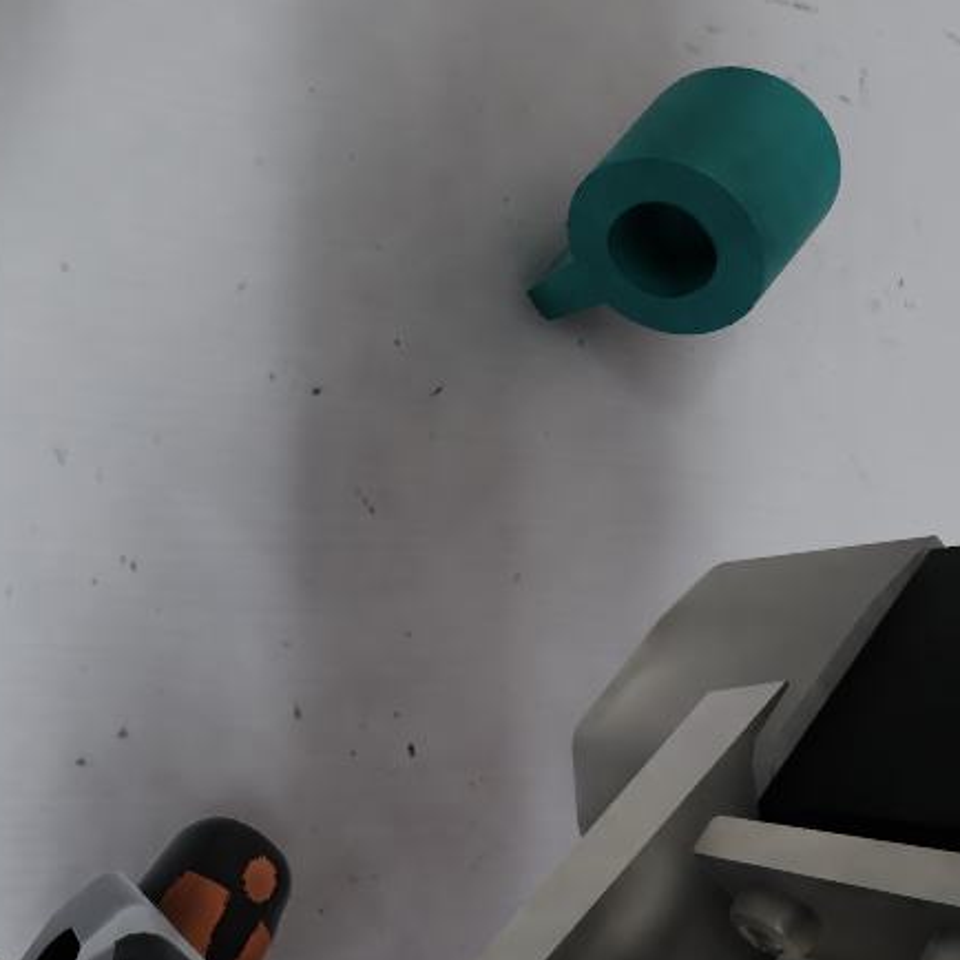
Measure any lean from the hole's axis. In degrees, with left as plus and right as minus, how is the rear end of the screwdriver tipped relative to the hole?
-8°
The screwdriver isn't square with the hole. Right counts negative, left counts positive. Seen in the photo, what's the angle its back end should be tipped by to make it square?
8°
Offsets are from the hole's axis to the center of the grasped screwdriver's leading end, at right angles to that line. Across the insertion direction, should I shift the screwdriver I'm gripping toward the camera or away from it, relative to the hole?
I should shift it away from the camera.
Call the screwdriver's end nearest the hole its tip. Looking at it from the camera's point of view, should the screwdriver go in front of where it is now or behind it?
behind
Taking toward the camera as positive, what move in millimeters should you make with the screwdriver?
-15.7 mm
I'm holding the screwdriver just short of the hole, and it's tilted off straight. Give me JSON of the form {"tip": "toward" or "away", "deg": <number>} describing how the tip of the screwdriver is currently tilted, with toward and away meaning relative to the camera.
{"tip": "away", "deg": 21}
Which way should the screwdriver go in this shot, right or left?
It should go left.
